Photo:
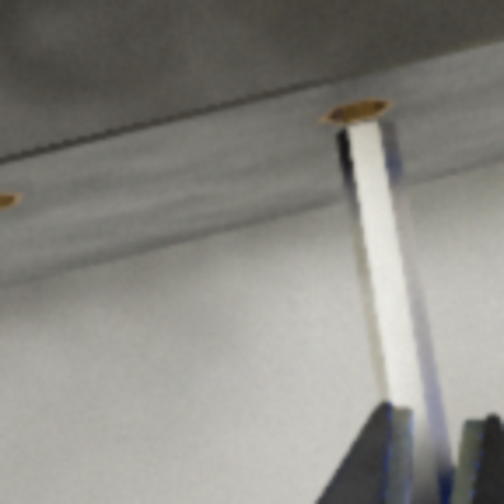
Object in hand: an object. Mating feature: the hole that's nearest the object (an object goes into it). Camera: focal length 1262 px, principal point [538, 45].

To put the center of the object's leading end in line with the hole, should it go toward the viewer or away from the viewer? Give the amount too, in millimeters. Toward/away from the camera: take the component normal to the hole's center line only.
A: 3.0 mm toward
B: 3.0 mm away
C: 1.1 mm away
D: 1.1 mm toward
B

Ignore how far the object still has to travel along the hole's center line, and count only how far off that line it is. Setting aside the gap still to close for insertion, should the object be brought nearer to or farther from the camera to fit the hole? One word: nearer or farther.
farther

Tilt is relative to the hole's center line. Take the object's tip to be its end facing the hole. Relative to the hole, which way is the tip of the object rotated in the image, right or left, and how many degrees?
Right, 3 degrees

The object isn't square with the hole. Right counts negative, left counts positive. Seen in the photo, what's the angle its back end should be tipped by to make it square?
-3°
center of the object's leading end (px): [365, 128]
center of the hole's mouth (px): [357, 111]
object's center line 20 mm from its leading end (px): [401, 346]
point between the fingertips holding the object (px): [423, 432]
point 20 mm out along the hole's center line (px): [403, 318]
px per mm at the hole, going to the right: 10.6
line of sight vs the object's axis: 75°
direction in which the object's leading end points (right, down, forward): [-0.20, -0.93, 0.30]
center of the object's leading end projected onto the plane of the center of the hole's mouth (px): [359, 101]
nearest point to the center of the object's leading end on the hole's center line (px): [363, 137]
